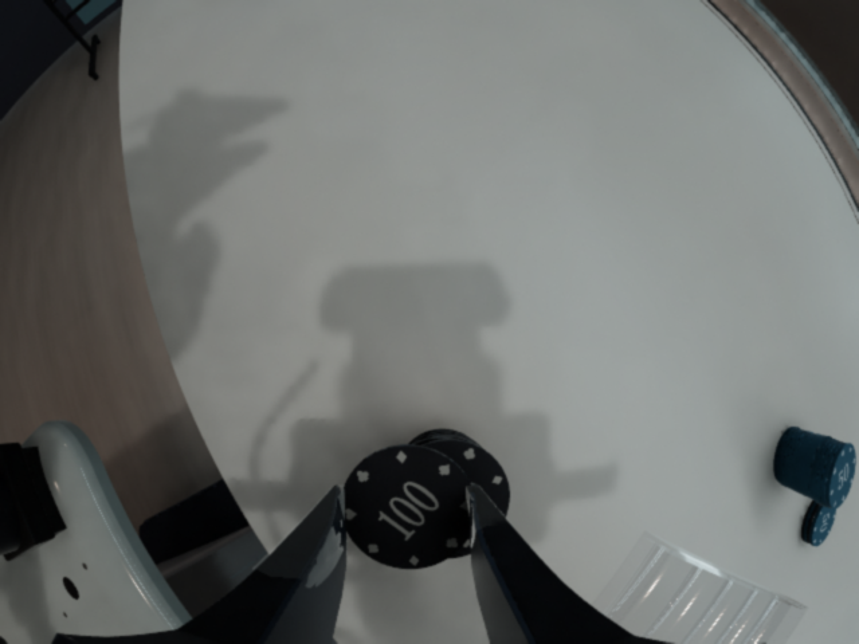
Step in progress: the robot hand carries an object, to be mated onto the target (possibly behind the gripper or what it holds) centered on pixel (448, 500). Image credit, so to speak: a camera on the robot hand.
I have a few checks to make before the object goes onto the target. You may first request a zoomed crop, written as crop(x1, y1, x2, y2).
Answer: crop(250, 290, 550, 590)
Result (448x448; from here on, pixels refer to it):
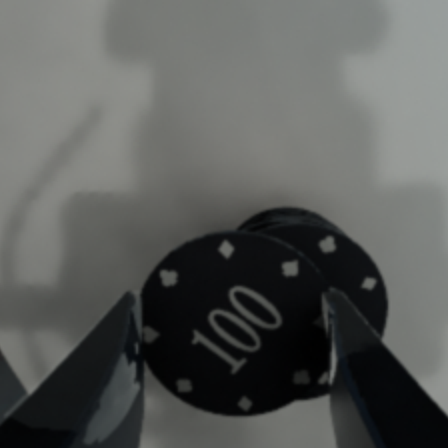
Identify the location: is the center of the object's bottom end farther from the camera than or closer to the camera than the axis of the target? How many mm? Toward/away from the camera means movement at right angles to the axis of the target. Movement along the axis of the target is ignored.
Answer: closer, 0.8 mm
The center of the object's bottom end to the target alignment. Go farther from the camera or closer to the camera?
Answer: farther
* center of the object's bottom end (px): (236, 325)
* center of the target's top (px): (296, 313)
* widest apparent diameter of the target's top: 185 px
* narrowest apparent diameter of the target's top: 168 px
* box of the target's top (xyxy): [202, 224, 388, 393]
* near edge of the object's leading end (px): (230, 230)
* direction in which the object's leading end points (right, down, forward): [-0.01, 0.15, 0.99]
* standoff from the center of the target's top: 7.3 mm
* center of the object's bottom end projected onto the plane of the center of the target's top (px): (237, 313)
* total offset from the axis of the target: 12.1 mm
